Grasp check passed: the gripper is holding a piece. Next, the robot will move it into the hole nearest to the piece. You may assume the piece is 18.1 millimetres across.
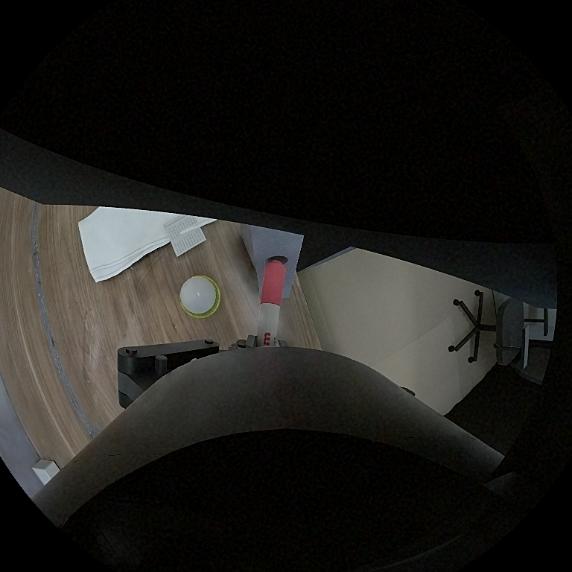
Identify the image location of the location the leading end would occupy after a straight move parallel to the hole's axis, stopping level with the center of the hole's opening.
[275, 259]
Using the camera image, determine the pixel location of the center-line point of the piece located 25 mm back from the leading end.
[272, 289]
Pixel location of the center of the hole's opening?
[276, 261]
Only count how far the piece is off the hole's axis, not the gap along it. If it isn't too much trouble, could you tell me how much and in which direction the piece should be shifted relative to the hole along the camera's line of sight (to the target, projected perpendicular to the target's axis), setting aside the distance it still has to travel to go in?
4.3 mm away from the camera
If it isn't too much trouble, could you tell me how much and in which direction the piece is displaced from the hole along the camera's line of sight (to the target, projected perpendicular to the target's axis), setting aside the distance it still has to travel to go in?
4.3 mm toward the camera
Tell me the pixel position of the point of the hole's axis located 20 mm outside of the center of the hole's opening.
[279, 282]
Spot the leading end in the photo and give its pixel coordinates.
[276, 262]
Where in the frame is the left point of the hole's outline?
[264, 263]
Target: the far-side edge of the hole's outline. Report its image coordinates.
[276, 266]
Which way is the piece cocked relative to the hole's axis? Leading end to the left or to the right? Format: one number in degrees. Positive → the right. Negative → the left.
+14
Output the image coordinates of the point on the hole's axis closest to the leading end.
[276, 264]
